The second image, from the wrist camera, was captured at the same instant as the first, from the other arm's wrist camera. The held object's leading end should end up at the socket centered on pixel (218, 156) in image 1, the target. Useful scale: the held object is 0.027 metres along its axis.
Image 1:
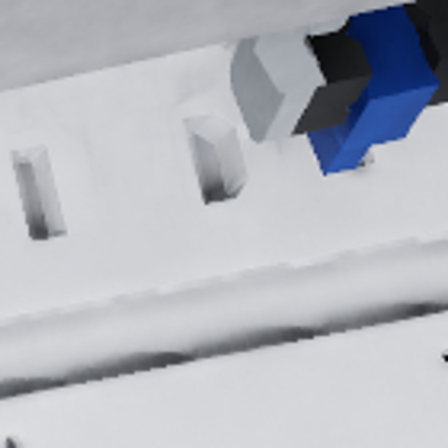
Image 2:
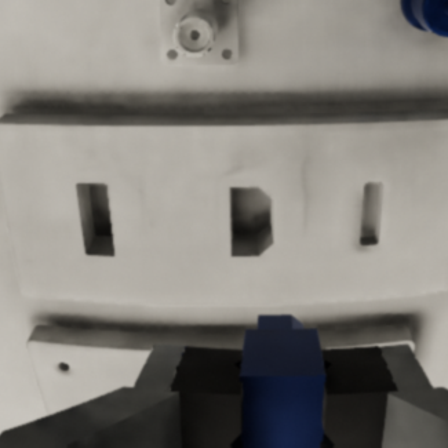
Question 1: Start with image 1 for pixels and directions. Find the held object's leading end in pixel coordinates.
[330, 133]
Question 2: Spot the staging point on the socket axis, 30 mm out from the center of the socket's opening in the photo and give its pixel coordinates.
[283, 97]
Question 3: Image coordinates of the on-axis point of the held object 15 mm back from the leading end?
[358, 84]
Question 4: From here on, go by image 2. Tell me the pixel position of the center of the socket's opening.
[252, 222]
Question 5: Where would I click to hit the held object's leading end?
[280, 353]
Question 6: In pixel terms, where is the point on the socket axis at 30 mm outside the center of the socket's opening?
[256, 297]
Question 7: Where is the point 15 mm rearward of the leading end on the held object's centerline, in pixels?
[281, 394]
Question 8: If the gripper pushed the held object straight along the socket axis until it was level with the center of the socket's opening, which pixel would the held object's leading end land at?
[270, 258]
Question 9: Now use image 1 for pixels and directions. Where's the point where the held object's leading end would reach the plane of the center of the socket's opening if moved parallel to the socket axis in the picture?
[250, 199]
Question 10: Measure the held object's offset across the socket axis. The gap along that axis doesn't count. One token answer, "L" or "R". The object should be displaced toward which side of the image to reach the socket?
L
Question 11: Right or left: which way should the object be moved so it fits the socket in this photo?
left
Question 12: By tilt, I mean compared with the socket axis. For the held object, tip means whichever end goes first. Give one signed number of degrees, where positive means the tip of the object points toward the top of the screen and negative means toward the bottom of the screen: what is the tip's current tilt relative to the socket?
-13
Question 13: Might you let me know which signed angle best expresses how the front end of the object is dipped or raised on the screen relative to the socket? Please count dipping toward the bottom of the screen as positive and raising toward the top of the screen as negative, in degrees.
+13°
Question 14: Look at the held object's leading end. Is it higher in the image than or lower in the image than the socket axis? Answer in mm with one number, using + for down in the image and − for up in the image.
+9.1
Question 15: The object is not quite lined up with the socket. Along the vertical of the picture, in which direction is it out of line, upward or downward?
Downward
